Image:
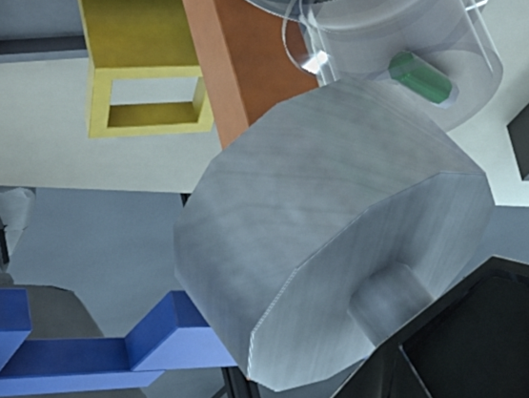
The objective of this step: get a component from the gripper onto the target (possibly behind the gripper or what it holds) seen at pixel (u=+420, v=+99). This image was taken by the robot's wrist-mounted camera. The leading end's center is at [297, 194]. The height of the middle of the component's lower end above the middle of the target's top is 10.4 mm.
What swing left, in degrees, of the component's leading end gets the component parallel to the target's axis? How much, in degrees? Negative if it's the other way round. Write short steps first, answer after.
Leading end at [297, 194]
20 mm back along its center line: [386, 299]
If it were straight, that would be at [337, 329]
The difference has a component of 56.3 px right
At about 7.96 px/mm, that's 56.3 / 7.96 = 7.1 mm
Its back end leans asin(7.1 / 20) = 21° that way, so its leading end points left
Answer: -21
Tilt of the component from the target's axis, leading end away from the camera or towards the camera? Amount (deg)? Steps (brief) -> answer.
If it were straight, the component would be seen about 63° from end-on
It's seen about 60° from end-on
Its back end leans 63 - 60 = 3° towards the camera, so its leading end points away from the camera
Answer: away, 3°
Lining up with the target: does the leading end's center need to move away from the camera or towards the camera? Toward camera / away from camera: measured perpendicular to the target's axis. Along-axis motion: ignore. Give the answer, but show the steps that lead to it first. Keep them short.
Leading end at [297, 194], target at [420, 99]
Gap along the axis ≈ 10.4 mm
Pushed straight on, it lands at [278, 131]
Its miss has a component of 18.9 px towards the camera
Scale that way ≈ 3.7 px/mm
Offset = 18.9 / 3.7 = 5.1 mm
Answer: away
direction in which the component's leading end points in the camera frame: [-0.58, -0.69, 0.44]
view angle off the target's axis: 59°
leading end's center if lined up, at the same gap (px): [444, 160]
